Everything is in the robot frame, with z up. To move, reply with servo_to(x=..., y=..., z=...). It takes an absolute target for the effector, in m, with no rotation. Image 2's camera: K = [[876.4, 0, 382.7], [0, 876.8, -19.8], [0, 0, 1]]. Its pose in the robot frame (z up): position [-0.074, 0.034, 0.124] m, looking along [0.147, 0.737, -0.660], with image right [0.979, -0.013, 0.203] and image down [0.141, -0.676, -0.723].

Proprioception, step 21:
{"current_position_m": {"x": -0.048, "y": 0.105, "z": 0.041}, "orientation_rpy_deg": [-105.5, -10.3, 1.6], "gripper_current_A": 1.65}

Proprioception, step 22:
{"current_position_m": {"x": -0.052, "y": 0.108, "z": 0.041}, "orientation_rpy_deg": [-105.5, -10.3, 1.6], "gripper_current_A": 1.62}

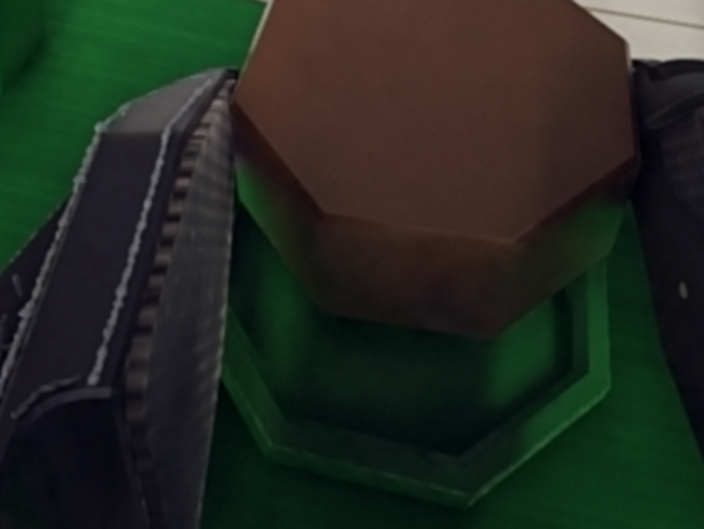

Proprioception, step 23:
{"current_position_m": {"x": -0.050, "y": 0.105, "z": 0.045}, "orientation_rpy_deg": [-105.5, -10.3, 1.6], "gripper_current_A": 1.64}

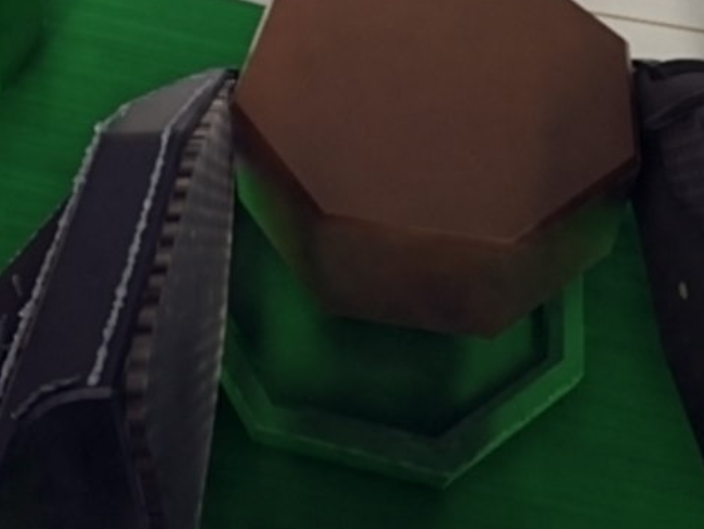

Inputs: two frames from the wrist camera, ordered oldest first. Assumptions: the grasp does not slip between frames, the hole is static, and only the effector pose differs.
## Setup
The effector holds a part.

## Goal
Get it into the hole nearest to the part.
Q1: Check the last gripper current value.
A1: 1.64 A
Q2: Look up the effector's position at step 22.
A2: {"x": -0.052, "y": 0.108, "z": 0.041}
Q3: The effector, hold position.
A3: servo_to(x=-0.050, y=0.105, z=0.045)
